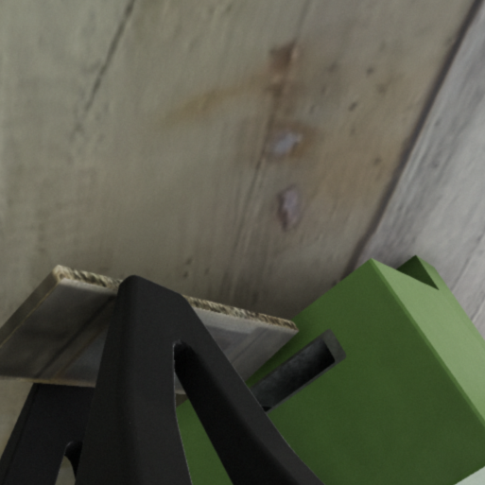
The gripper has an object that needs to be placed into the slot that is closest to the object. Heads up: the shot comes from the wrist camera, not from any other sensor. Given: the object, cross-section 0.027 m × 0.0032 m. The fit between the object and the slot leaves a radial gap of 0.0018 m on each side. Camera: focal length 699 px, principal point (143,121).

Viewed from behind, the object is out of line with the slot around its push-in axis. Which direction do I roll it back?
Clockwise

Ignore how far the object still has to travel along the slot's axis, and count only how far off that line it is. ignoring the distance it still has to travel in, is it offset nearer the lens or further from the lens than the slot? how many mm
further from the lens, 5 mm

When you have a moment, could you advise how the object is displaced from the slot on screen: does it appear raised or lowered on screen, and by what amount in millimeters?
Raised, 4 mm

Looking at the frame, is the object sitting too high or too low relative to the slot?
Too high

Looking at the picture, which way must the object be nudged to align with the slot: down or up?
Down

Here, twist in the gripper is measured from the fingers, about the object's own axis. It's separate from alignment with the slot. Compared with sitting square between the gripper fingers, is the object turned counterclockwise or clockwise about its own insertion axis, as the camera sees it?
Counterclockwise
